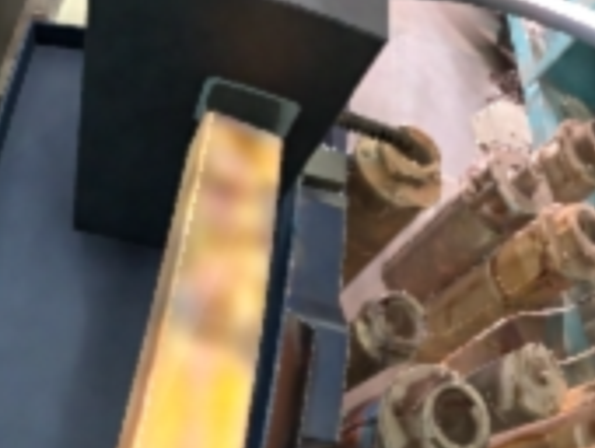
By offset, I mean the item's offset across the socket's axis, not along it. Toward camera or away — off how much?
4.0 mm toward the camera.

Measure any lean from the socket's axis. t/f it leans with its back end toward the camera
true

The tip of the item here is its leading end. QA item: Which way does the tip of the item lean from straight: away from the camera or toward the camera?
The tip leans 8° away from the camera.

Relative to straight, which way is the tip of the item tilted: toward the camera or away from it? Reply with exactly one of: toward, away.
away
